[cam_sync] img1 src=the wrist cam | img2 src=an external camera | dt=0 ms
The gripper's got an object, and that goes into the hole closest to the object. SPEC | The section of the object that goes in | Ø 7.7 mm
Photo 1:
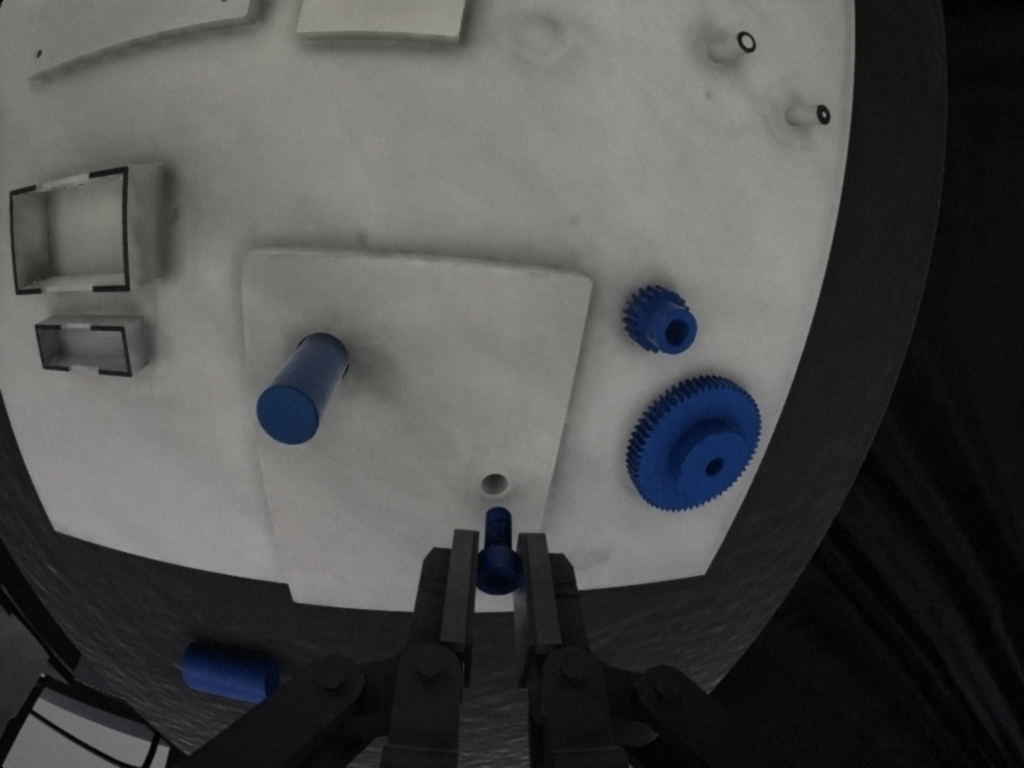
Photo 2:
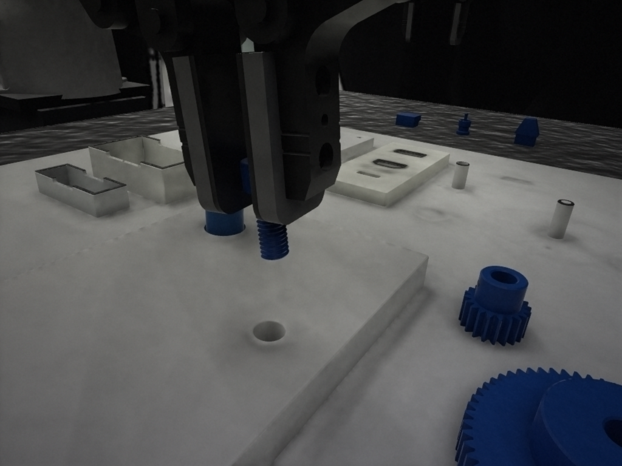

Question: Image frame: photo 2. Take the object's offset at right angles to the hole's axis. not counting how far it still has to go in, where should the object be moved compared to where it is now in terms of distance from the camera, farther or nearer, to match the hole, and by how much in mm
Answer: nearer, 4.9 mm

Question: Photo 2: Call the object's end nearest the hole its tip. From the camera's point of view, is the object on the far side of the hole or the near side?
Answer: The far side

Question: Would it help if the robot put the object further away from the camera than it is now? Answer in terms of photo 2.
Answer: No

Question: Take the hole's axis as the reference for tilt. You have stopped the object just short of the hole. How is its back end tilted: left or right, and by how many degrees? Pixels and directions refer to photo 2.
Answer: Left, 7.0°

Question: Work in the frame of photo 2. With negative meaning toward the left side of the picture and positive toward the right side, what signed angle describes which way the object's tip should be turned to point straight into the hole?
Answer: -7.0°

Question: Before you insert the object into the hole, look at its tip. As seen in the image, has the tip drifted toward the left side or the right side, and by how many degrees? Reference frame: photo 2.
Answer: The right side, 7.0 degrees

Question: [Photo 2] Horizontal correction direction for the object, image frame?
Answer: left

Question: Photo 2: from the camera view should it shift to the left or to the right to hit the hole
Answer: to the left

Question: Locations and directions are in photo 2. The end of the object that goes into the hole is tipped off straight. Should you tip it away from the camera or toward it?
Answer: away

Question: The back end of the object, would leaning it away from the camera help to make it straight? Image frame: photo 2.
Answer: No

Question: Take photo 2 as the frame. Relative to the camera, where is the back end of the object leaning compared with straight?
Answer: Away from the camera
